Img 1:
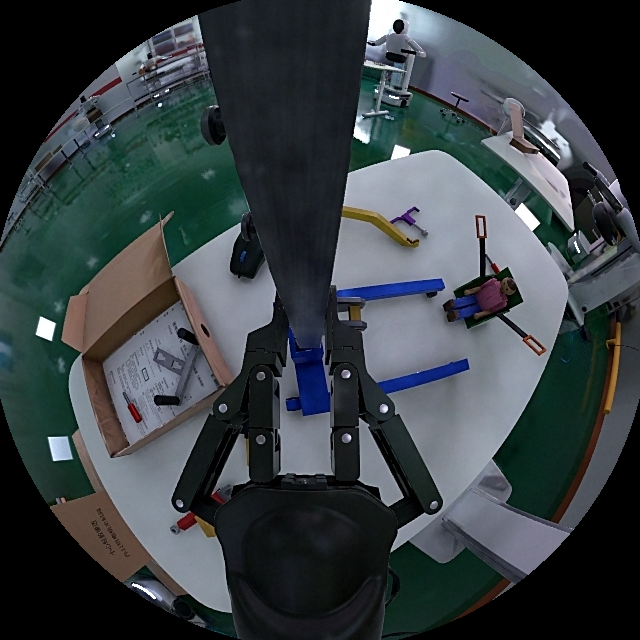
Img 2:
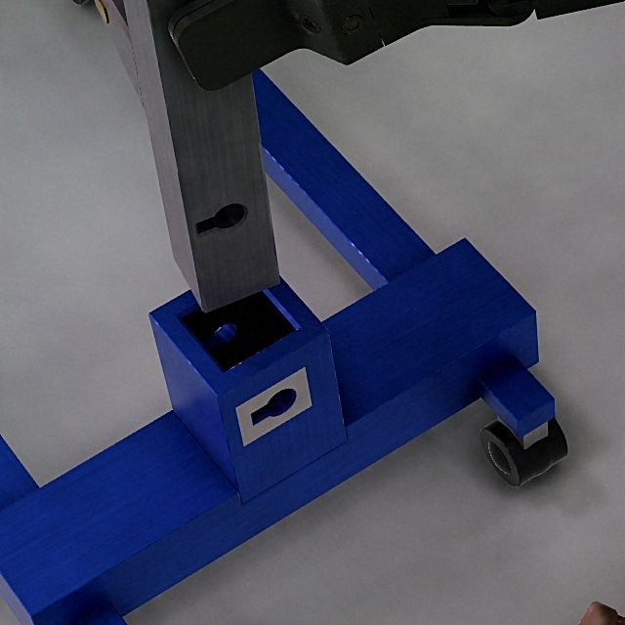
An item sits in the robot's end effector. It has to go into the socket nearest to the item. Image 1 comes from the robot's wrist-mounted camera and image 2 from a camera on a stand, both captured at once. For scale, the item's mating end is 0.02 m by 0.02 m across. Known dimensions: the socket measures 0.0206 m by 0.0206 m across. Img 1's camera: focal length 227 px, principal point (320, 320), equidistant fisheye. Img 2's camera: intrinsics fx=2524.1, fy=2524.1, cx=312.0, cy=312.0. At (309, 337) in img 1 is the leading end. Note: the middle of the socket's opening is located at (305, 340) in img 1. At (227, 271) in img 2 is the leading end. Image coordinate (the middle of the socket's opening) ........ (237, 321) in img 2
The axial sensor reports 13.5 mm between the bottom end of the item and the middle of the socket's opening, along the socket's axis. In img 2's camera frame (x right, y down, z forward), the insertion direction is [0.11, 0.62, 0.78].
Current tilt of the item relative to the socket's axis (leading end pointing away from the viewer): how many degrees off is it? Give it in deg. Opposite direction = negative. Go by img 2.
0
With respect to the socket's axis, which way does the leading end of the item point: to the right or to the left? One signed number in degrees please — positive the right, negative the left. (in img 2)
-1
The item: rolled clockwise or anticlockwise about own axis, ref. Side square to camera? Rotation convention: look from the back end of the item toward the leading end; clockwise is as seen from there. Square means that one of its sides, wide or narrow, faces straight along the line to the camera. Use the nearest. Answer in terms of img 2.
Anticlockwise
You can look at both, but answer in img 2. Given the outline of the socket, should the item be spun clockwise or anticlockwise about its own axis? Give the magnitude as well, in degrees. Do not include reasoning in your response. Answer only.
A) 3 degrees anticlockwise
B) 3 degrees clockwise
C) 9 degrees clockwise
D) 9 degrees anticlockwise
D
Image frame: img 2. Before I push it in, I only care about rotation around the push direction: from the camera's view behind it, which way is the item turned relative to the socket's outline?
Clockwise
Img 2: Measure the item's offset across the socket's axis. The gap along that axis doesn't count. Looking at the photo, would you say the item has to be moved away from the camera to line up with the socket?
No
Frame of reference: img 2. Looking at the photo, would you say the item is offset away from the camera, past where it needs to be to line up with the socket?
Yes
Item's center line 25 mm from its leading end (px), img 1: (309, 331)
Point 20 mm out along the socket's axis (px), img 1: (304, 334)
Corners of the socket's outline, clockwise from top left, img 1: (292, 331), (314, 328), (317, 348), (295, 352)
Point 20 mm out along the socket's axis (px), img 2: (226, 269)
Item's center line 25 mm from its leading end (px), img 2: (215, 202)
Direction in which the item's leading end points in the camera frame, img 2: [0.08, 0.62, 0.78]
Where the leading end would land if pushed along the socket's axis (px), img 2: (234, 306)
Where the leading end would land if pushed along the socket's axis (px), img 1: (309, 341)
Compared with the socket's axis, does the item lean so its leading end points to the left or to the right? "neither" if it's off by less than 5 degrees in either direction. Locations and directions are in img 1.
neither
